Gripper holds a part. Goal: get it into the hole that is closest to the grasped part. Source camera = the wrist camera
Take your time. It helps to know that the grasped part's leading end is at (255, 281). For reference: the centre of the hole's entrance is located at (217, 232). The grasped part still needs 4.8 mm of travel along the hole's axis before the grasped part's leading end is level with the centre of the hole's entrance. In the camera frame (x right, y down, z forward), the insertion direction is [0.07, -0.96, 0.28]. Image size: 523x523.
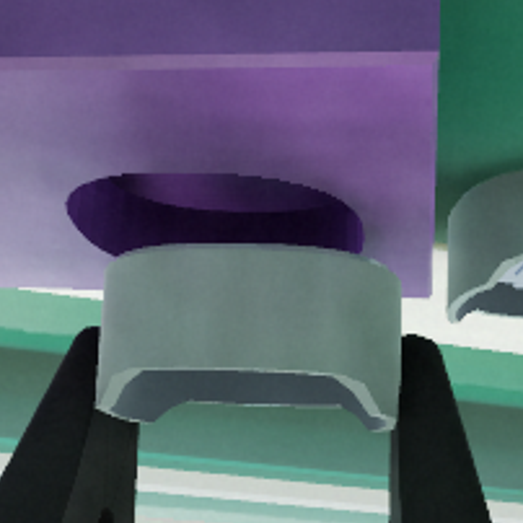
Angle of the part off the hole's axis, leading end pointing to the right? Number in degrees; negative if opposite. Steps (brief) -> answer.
Leading end at (255, 281)
10 mm back along its center line: (251, 395)
If it were straight, that would be at (247, 394)
The difference has a component of 3.4 px to the right
At about 11.77 px/mm, that's 3.4 / 11.77 = 0.3 mm
Its tail end leans asin(0.3 / 10) = 2° that way, so its leading end points to the left
Answer: -2
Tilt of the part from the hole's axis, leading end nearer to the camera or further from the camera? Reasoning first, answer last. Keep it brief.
Leading end at (255, 281)
10 mm back along its center line: (251, 395)
If it were straight, that would be at (247, 394)
The difference has a component of 1.2 px further from the camera
At about 1.93 px/mm, that's 1.2 / 1.93 = 0.6 mm
Its tail end leans asin(0.6 / 10) = 3° that way, so its leading end points nearer to the camera
Answer: nearer
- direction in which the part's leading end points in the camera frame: [0.05, -0.97, 0.22]
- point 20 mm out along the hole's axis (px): (200, 455)
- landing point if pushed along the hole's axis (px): (258, 228)
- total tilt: 4°
